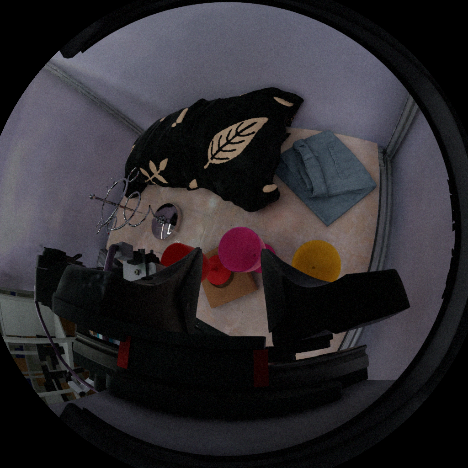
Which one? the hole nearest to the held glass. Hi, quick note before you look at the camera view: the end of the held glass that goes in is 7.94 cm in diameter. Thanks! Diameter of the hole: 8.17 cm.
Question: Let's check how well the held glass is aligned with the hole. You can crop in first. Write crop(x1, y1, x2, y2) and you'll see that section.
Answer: crop(160, 230, 260, 330)
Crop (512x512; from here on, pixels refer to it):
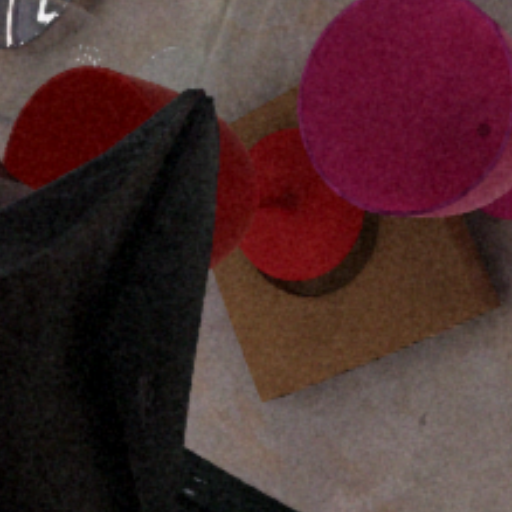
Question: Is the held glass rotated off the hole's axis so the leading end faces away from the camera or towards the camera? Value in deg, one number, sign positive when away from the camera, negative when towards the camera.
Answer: 0
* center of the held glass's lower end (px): (294, 204)
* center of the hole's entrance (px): (307, 219)
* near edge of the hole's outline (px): (378, 224)
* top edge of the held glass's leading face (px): (300, 127)
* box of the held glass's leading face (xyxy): [229, 127, 365, 280]
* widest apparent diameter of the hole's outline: 154 px
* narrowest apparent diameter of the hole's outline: 137 px
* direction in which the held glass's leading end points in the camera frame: [0.39, 0.23, 0.89]
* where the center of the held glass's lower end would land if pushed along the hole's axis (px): (305, 204)
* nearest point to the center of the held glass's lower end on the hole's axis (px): (296, 219)
